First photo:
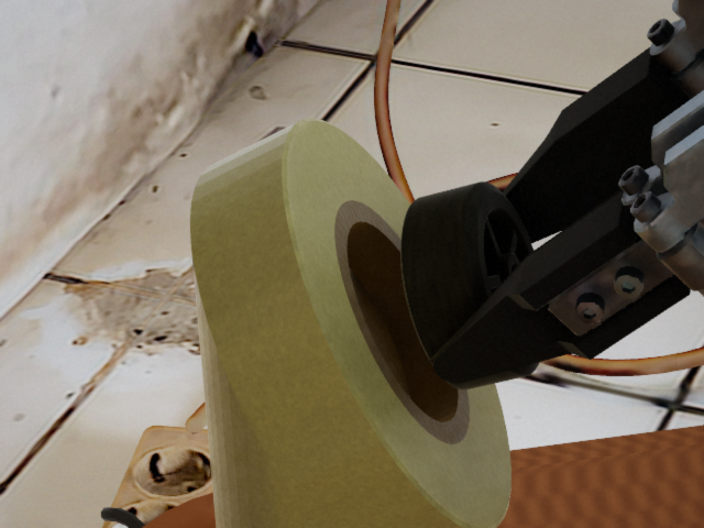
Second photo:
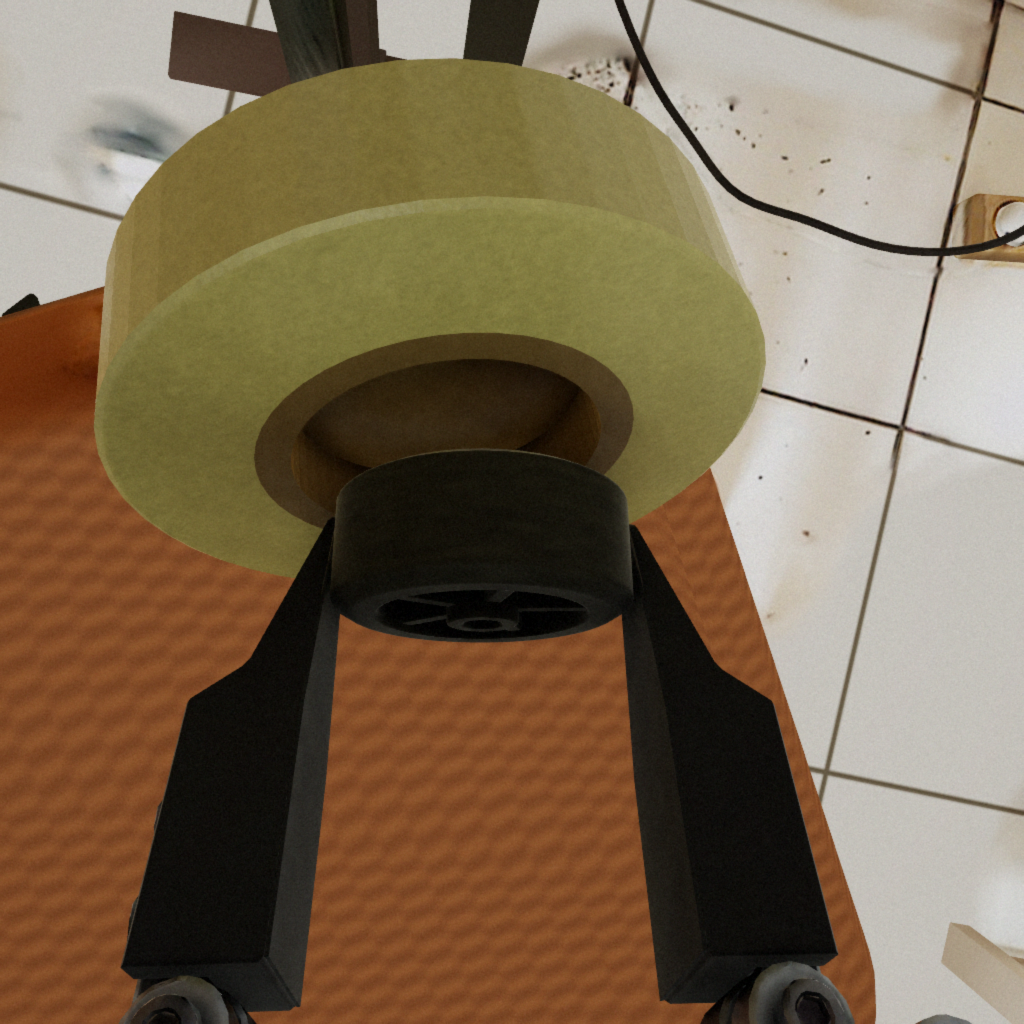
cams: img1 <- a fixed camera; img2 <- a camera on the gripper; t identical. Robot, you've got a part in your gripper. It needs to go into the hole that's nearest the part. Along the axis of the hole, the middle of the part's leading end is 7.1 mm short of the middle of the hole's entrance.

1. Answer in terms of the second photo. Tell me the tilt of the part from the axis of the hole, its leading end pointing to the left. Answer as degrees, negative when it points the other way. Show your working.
Leading end at (482, 494)
10 mm back along its center line: (482, 561)
If it were straight, that would be at (494, 557)
The difference has a component of 11.8 px to the left
At about 7.21 px/mm, that's 11.8 / 7.21 = 1.6 mm
Its tail end leans asin(1.6 / 10) = 9° that way, so its leading end points to the right
Answer: -9
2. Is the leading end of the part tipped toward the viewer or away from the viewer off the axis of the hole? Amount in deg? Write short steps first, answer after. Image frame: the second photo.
Leading end at (482, 494)
10 mm back along its center line: (482, 561)
If it were straight, that would be at (494, 557)
The difference has a component of 3.3 px away from the viewer
At about 2.9 px/mm, that's 3.3 / 2.9 = 1.1 mm
Its tail end leans asin(1.1 / 10) = 6° that way, so its leading end points toward the viewer
Answer: 6° toward
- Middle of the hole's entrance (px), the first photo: (403, 321)
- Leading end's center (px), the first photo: (432, 295)
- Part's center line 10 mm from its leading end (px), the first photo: (476, 285)
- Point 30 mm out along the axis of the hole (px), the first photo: (530, 262)
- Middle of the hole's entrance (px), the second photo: (450, 457)
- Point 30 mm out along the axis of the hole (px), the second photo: (481, 651)
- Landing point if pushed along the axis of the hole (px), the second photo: (475, 452)
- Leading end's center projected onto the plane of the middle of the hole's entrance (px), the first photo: (403, 309)
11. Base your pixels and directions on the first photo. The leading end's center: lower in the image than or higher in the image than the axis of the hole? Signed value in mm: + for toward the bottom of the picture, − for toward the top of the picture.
-2.2
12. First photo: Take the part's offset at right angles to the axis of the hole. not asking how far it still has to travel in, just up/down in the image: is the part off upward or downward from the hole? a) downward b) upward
b
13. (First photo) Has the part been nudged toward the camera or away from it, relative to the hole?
Away from it
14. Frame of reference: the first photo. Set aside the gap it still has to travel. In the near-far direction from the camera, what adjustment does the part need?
Move it nearer the camera.
